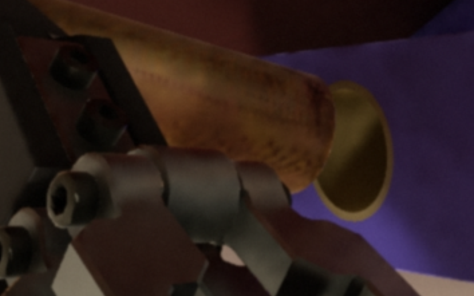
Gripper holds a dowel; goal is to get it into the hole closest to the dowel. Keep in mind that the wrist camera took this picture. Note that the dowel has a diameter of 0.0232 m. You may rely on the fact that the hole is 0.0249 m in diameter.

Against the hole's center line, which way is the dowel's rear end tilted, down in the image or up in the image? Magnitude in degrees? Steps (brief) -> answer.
Leading end at (302, 134)
30 mm back along its center line: (166, 98)
If it were straight, that would be at (164, 145)
The difference has a component of 47.2 px up in the image
At about 5.65 px/mm, that's 47.2 / 5.65 = 8.4 mm
Its rear end leans asin(8.4 / 30) = 16° that way, so its leading end points down in the image
So: Up, 16°

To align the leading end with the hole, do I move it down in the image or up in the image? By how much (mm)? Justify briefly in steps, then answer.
Leading end at (302, 134), hole at (346, 150)
Gap along the axis ≈ 12.7 mm
Pushed straight in, it lands at (353, 130)
Its miss has a component of 19.9 px up in the image
Scale that way ≈ 4.98 px/mm
Offset = 19.9 / 4.98 = 4.0 mm
So: Down, 4.0 mm

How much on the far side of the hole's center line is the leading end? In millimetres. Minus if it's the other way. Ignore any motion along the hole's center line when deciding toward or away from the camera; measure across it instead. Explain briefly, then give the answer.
Leading end at (302, 134), hole at (346, 150)
Gap along the axis ≈ 12.7 mm
Pushed straight in, it lands at (353, 130)
Its miss has a component of 8.5 px towards the camera
Scale that way ≈ 3.07 px/mm
Offset = 8.5 / 3.07 = 2.8 mm
So: -2.8
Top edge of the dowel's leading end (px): (310, 76)
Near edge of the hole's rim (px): (386, 147)
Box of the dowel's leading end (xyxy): [268, 76, 338, 193]
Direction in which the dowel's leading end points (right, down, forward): [0.81, 0.27, 0.51]
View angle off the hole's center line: 52°
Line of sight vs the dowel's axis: 57°
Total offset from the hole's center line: 4.9 mm
